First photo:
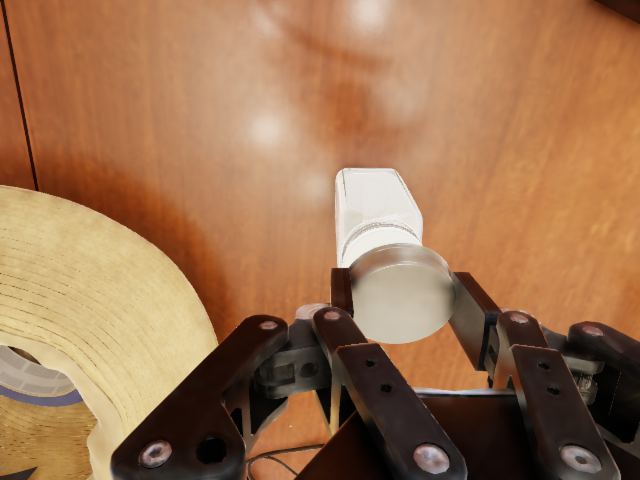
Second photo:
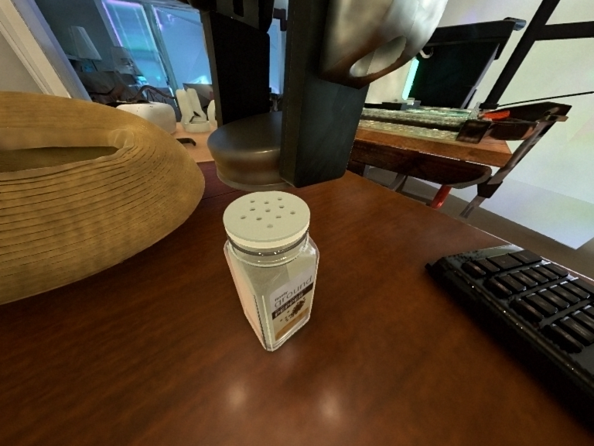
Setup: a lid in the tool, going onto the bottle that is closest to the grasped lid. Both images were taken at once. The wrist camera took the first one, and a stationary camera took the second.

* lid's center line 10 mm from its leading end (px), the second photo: (269, 132)
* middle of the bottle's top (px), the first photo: (385, 270)
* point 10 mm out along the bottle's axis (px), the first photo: (388, 281)
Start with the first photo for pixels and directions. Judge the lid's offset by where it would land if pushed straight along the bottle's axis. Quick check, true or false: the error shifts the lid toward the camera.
True
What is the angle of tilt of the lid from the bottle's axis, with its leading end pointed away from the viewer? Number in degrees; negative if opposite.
-9.5
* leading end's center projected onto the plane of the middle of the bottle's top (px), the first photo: (388, 261)
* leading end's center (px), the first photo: (395, 286)
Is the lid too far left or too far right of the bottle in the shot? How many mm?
Right, 2 mm
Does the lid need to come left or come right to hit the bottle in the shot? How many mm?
Left, 2 mm
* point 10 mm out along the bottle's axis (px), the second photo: (266, 191)
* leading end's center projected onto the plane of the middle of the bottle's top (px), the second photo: (277, 207)
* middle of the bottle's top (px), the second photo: (267, 210)
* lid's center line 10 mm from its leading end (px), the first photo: (399, 303)
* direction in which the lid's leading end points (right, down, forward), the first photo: [0.00, -0.56, 0.83]
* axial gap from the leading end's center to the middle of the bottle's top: 23 mm
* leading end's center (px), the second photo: (275, 159)
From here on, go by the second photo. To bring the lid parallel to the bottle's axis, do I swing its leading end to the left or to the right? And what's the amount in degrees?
left, 7.9°
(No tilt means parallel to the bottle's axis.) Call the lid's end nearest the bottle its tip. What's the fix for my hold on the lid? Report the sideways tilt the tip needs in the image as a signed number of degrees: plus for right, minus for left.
-7.9°
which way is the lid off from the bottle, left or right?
right
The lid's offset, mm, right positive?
5 mm
